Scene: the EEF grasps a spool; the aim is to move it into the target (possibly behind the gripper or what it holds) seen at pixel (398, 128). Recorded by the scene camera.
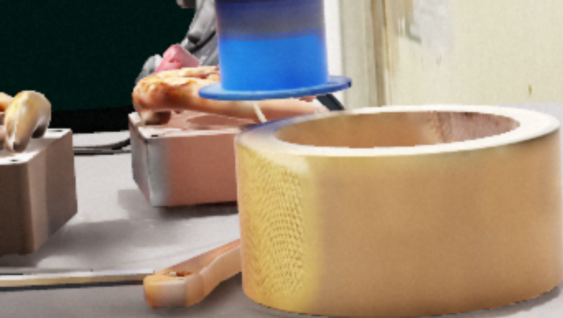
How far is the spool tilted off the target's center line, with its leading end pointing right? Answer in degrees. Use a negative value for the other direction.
+1
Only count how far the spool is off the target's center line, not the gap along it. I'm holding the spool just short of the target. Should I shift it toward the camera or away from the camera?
I should shift it toward the camera.
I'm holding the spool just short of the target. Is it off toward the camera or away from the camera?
It's off away from the camera.
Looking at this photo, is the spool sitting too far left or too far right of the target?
It's sitting too far left.
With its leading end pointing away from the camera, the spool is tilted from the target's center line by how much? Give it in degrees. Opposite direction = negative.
0
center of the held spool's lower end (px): (275, 90)
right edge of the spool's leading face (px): (353, 85)
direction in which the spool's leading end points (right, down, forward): [0.06, 0.98, 0.21]
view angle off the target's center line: 82 degrees
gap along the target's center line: 12 mm
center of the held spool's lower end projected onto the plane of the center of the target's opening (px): (277, 127)
